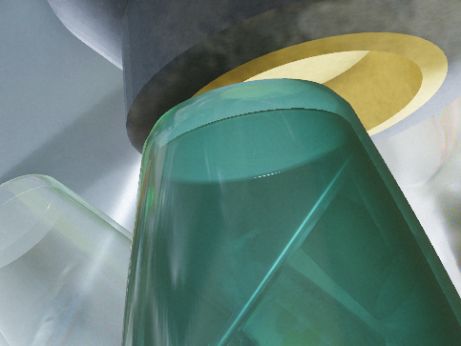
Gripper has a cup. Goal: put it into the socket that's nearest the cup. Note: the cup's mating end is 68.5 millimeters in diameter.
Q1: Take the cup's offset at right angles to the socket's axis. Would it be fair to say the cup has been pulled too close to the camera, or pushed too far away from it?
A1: pulled
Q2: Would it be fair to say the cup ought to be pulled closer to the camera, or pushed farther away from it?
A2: pushed
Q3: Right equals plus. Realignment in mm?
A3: 17.8 mm
